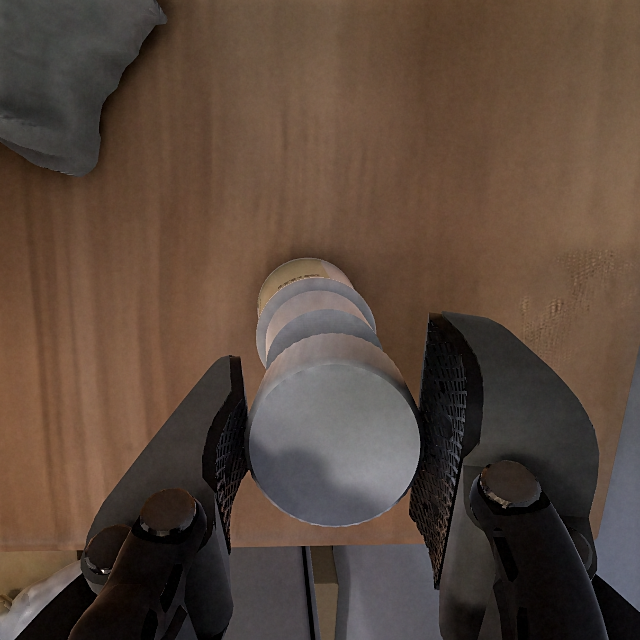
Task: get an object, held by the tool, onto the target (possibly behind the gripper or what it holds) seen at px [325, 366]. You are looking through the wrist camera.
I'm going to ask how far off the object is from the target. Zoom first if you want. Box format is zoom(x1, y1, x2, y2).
zoom(210, 260, 530, 580)
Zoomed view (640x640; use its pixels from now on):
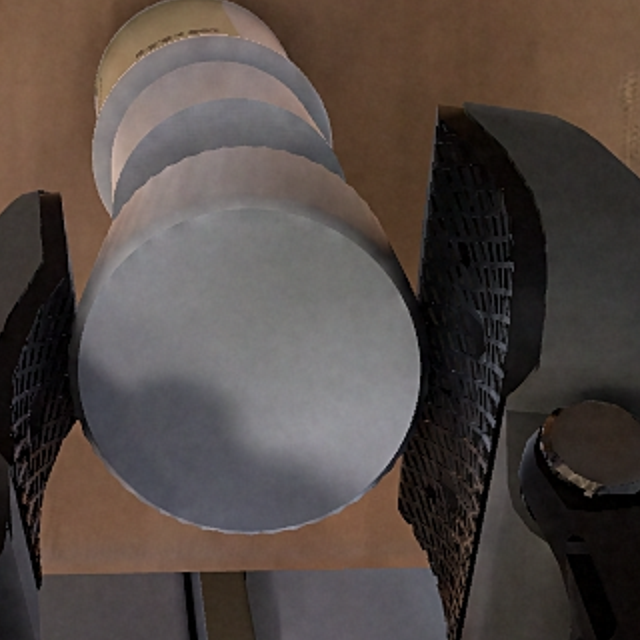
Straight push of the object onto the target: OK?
No. Tilt the object's tail end 5° to the right and 7° away from the viewer, pivoting on its leading end. Move the object 1.2 mm to the right and 3.8 mm toward the viewer. Then guide it straight on.
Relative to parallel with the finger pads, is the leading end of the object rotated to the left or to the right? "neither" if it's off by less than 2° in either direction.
neither
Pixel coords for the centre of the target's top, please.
[231, 213]
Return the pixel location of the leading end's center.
[245, 293]
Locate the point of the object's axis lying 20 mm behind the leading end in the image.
[248, 358]
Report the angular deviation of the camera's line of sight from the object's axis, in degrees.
19°
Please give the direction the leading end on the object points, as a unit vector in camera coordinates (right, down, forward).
[0.01, -0.18, 0.98]
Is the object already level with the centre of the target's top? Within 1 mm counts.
no
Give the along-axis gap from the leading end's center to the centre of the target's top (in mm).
17.0 mm
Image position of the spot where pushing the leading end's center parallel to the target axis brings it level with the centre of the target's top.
[230, 241]
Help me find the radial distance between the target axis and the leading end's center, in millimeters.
4.0 mm
